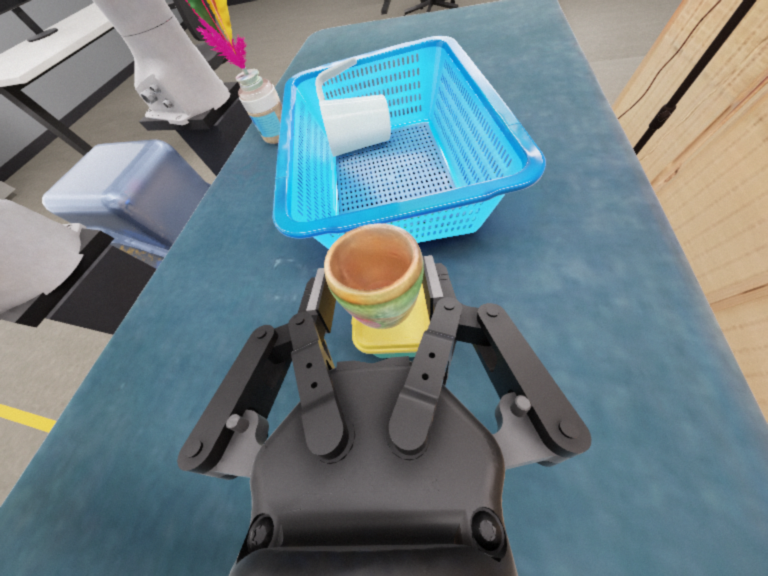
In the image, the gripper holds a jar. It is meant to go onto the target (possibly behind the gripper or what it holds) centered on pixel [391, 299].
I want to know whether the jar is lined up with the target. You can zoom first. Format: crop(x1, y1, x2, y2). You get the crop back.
crop(270, 220, 490, 440)
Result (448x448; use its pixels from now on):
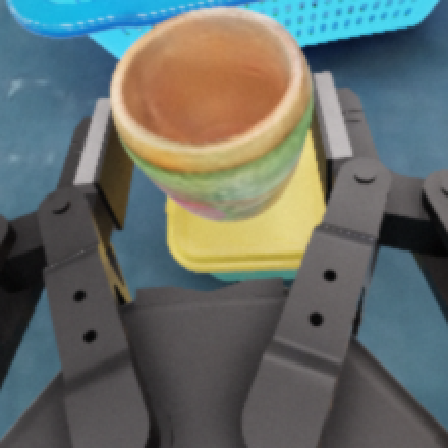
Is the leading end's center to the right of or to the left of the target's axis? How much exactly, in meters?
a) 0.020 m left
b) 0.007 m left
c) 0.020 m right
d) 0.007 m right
b
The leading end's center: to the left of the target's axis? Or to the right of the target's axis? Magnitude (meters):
left, 0.007 m
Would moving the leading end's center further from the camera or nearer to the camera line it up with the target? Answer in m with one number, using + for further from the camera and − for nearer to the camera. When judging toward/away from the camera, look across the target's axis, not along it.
0.015
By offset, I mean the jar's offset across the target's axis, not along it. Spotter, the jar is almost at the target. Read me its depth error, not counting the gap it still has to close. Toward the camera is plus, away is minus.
+15 mm
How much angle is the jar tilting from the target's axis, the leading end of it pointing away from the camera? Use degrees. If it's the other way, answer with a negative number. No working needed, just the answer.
-8
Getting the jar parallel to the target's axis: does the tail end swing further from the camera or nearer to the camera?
nearer
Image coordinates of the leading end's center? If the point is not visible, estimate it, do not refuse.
[231, 169]
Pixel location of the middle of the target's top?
[248, 160]
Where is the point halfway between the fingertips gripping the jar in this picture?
[217, 111]
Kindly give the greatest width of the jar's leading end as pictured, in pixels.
121 px
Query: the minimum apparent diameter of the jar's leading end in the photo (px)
101 px
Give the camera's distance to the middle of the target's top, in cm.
21.2 cm
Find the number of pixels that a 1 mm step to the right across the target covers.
2.3
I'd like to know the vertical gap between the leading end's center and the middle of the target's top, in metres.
0.030 m
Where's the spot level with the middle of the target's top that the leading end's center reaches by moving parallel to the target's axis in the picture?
[241, 196]
